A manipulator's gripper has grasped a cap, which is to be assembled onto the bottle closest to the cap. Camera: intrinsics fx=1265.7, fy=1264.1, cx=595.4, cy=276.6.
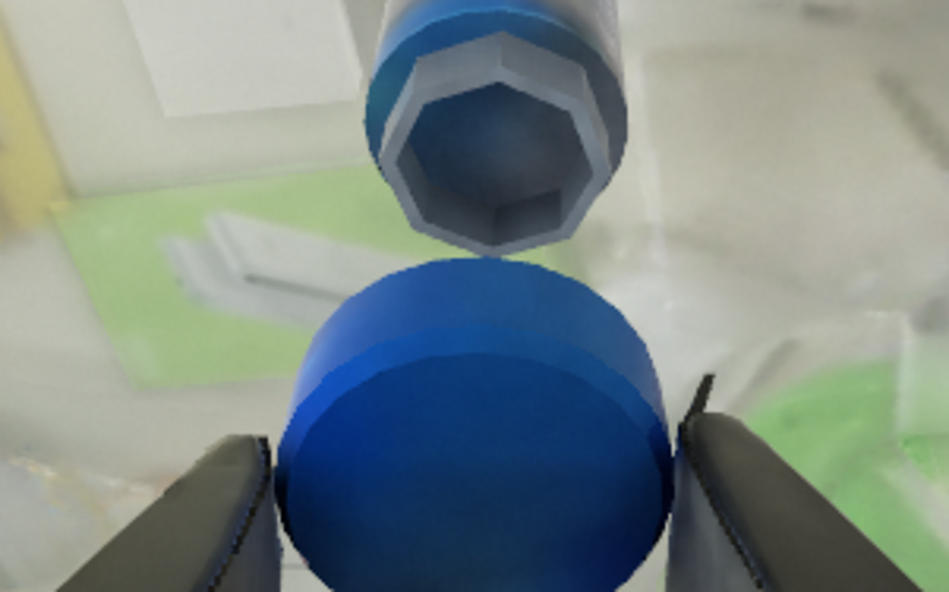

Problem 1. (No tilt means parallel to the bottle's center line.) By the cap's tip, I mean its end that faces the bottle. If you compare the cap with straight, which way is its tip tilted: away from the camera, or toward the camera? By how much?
Away from the camera, 9 degrees
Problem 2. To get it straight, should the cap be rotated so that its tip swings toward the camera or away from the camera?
Toward the camera
